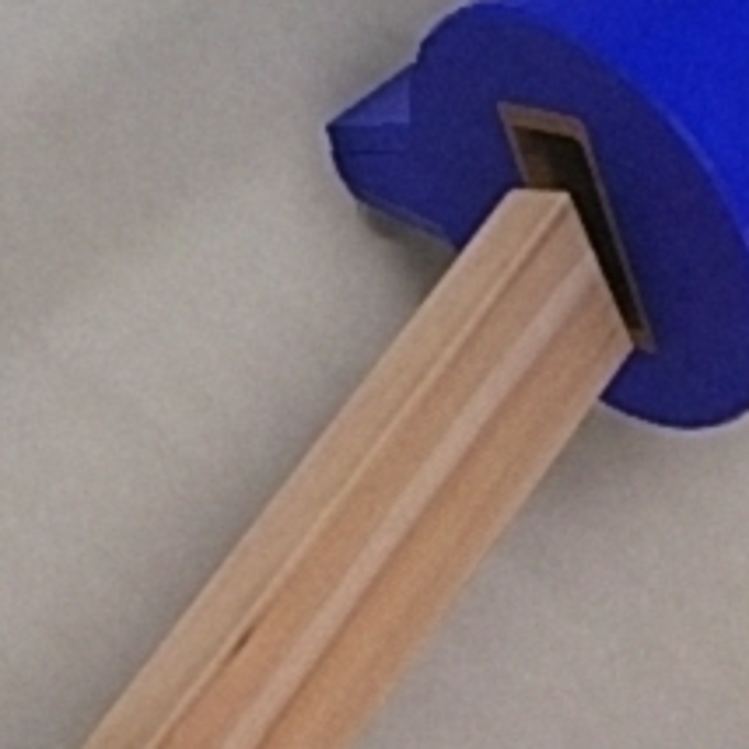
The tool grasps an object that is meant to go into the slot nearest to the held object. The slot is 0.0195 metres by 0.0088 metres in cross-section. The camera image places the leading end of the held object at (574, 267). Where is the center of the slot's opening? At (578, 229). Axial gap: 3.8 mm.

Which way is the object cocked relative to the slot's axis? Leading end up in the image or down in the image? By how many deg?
up, 13°
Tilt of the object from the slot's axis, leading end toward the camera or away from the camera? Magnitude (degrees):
away, 8°
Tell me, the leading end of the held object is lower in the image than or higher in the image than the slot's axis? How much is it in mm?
lower, 2.4 mm
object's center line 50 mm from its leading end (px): (251, 707)
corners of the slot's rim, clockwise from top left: (510, 123), (580, 139), (644, 332), (575, 311)
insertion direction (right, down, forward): [0.75, -0.59, 0.31]
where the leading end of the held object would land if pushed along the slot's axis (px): (605, 243)
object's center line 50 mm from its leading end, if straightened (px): (123, 620)
